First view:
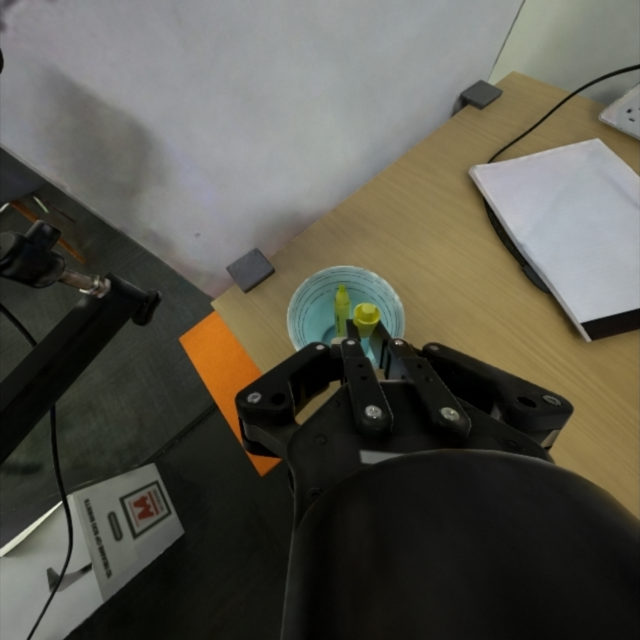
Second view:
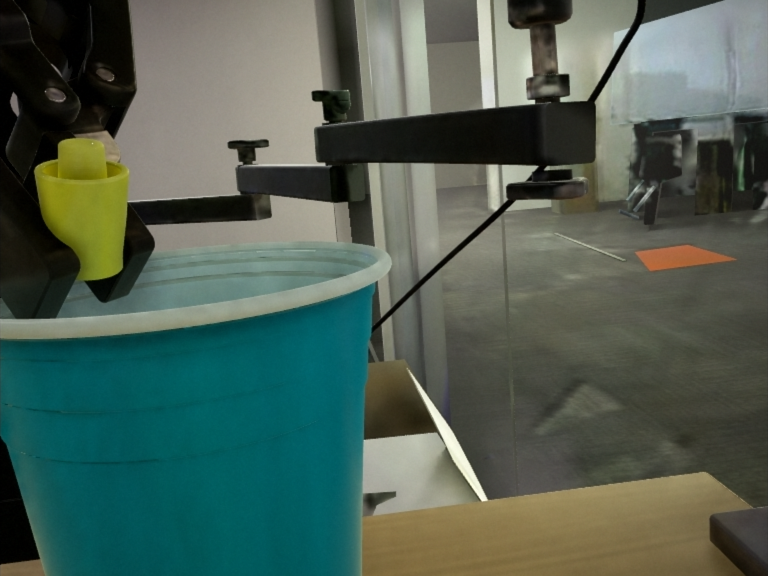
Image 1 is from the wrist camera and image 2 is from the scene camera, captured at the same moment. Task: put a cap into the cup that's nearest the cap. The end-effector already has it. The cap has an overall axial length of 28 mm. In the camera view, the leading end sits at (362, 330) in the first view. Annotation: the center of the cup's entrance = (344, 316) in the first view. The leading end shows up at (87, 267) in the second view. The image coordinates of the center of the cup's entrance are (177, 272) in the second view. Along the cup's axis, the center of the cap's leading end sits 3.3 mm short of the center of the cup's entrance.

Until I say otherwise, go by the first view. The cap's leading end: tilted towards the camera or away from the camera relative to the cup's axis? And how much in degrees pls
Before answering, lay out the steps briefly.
Leading end at (362, 330)
20 mm back along its center line: (366, 315)
If it were straight, that would be at (364, 322)
The difference has a component of 7.6 px away from the camera
At about 1.35 px/mm, that's 7.6 / 1.35 = 5.6 mm
Its tail end leans asin(5.6 / 20) = 16° that way, so its leading end points towards the camera
=> Towards, 16°

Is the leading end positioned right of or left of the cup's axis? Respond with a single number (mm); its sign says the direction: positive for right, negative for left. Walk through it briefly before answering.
Leading end at (362, 330), cup at (344, 316)
Gap along the axis ≈ 3.3 mm
Pushed straight in, it lands at (362, 331)
Its miss has a component of 19.9 px right
Scale that way ≈ 1.25 px/mm
Offset = 19.9 / 1.25 = 15.9 mm
=> +15.9

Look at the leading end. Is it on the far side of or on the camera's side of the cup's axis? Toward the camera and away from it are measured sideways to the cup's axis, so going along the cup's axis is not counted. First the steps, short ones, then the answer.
The first view: leading end at (362, 330), cup at (344, 316)
The second view: leading end at (87, 267), cup at (177, 272)
Let g be the gap along the axis, d the offset away from the first view's camera, and s the offset to the right in the first view
s ≈ 15.9 mm
In the first view it looks -10.8 mm out along the axis: 0.34 g + 0.93 d - 0.13 s = -10.8
In the second view it looks 3.4 mm out along the axis: 0.99 g - 0.12 d - 0.07 s = 3.4
Solving: g = 3.3 mm, d = -10.6 mm
=> Camera's side

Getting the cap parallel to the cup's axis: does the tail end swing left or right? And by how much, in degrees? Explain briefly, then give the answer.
Leading end at (362, 330)
20 mm back along its center line: (366, 315)
If it were straight, that would be at (364, 322)
The difference has a component of 1.1 px right
At about 1.46 px/mm, that's 1.1 / 1.46 = 0.8 mm
Its tail end leans asin(0.8 / 20) = 2° that way, so its leading end points left
=> Left, 2°
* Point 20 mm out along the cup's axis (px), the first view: (344, 307)
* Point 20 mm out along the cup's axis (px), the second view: (166, 183)
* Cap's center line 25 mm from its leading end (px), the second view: (81, 156)
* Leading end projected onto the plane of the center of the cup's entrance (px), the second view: (89, 281)
